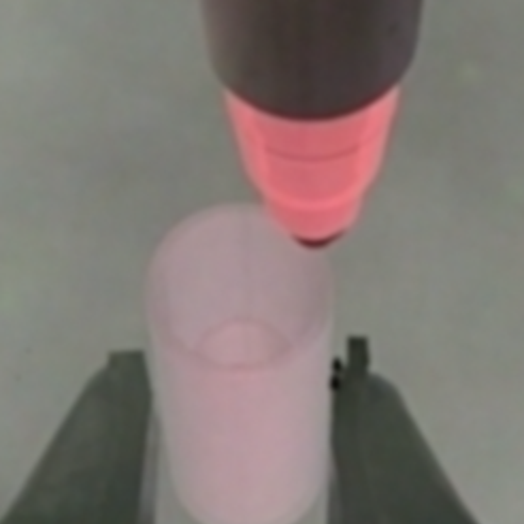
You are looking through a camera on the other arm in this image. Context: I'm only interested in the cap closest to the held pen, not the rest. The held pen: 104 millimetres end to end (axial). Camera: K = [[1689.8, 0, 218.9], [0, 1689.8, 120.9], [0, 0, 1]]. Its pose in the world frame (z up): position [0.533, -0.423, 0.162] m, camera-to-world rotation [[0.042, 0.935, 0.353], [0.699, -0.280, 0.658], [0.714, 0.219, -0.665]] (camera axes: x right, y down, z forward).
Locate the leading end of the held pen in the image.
(317, 236)
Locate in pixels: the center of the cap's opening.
(239, 287)
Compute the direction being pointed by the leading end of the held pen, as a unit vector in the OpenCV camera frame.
[0.05, 0.47, 0.88]
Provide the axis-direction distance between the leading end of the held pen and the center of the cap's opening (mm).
3.2 mm
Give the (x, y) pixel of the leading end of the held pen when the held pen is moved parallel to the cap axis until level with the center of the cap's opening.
(316, 255)
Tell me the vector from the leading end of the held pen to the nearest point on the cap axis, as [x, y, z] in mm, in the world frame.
[1.4, -4.8, -2.7]
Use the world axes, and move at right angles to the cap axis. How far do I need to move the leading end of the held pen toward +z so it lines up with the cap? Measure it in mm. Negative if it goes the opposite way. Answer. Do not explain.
-2.7
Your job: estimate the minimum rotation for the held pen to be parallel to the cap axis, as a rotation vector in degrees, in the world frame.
[-1, 1, -1]
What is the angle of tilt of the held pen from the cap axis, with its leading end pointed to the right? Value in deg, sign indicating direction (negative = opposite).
1.5
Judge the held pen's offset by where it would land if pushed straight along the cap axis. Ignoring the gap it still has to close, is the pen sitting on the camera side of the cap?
No
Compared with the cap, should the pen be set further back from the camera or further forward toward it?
Further forward
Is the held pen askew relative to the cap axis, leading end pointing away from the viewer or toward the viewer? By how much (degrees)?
0.0 degrees
